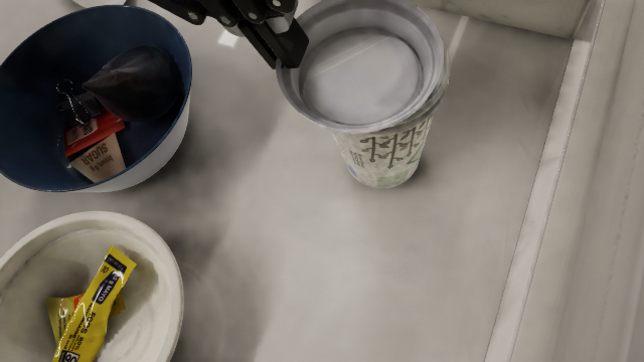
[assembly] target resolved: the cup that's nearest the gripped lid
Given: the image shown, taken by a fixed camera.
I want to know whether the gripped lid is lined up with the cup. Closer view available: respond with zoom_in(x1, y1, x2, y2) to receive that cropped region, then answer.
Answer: zoom_in(220, 0, 530, 310)
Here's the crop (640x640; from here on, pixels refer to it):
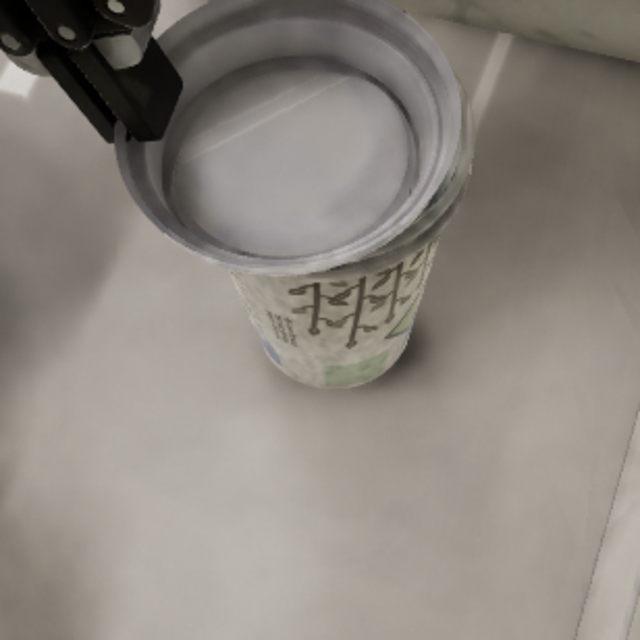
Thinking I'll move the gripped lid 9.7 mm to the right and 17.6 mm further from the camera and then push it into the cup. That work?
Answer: Yes. It's already straight, so go ahead.
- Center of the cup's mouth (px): (320, 130)
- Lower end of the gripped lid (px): (289, 160)
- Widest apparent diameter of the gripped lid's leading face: 263 px
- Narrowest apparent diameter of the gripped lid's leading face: 218 px
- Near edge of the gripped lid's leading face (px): (299, 275)
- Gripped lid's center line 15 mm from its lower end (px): (285, 128)
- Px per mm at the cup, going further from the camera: 2.7
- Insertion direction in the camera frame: [0.14, 0.41, 0.90]
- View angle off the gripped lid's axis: 34.7°
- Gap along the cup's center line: 11.5 mm
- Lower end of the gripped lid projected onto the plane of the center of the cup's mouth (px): (291, 183)
